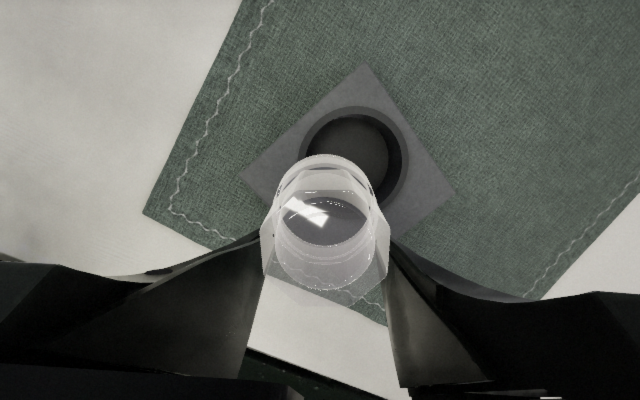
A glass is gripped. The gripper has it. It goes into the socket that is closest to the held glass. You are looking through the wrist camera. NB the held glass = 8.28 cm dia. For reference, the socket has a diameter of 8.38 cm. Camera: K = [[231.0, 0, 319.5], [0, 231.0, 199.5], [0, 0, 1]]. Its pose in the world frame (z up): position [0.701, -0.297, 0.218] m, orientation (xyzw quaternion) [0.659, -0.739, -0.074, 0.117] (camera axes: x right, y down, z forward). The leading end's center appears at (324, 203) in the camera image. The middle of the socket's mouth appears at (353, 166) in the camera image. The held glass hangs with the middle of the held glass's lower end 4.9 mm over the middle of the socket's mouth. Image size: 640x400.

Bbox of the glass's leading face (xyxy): [276, 154, 373, 247]
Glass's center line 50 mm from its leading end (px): (324, 224)
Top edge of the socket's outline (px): (355, 113)
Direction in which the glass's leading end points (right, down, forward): [0.02, -0.26, 0.97]
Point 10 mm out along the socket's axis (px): (356, 167)
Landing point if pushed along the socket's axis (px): (324, 201)
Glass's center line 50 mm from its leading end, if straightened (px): (332, 224)

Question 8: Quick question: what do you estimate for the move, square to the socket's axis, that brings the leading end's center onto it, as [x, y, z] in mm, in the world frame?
[28.0, -28.3, 0.0]

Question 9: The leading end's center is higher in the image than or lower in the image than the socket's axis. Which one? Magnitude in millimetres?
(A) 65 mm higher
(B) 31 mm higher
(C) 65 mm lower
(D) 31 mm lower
D

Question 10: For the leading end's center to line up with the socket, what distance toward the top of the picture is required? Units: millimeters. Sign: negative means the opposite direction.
31

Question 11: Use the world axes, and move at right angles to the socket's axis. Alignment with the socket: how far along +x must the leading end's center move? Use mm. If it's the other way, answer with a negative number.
28

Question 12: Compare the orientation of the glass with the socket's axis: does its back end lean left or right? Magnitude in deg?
Left, 5°

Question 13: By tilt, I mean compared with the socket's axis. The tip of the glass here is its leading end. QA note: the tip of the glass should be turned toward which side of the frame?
Left

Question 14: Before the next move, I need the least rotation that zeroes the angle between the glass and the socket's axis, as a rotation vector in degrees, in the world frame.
[5, -1, 0]

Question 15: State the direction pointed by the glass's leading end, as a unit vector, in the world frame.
[-0.02, -0.09, -1.00]

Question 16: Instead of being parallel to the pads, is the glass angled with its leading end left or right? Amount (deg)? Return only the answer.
Left, 1°
